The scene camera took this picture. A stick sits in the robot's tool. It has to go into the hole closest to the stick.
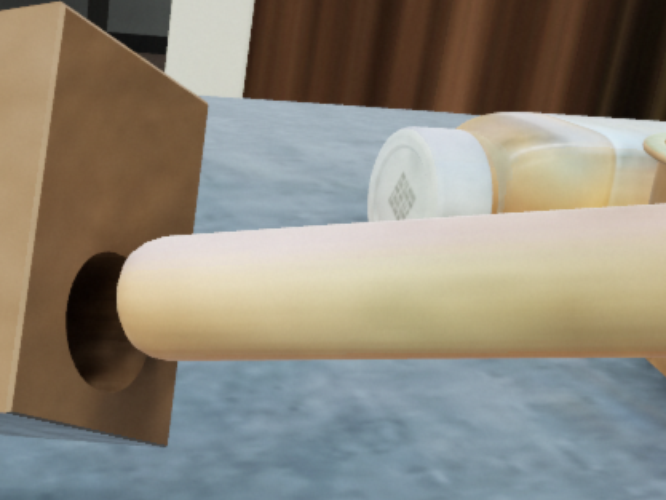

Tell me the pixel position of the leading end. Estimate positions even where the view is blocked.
x=138, y=300

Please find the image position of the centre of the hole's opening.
x=110, y=322

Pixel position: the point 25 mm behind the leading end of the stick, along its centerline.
x=320, y=294

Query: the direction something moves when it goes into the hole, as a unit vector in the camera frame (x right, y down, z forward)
[-0.85, -0.04, 0.53]

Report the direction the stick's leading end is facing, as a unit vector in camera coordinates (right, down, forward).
[-0.85, -0.02, 0.52]

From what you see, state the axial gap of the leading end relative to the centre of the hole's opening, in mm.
1.5

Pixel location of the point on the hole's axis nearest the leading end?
x=120, y=322

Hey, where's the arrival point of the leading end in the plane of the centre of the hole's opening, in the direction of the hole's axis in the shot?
x=128, y=300

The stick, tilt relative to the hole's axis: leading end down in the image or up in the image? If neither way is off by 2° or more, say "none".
none

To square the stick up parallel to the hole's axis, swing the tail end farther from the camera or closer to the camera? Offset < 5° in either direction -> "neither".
neither

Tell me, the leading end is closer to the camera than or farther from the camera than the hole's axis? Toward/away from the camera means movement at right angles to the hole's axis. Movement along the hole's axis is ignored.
Farther

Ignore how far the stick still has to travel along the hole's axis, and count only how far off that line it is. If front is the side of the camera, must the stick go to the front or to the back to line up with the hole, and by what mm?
To the front, 3.6 mm.

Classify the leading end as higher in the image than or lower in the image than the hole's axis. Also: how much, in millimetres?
2.8 mm higher

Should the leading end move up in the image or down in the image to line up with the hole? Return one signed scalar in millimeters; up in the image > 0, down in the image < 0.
-2.8
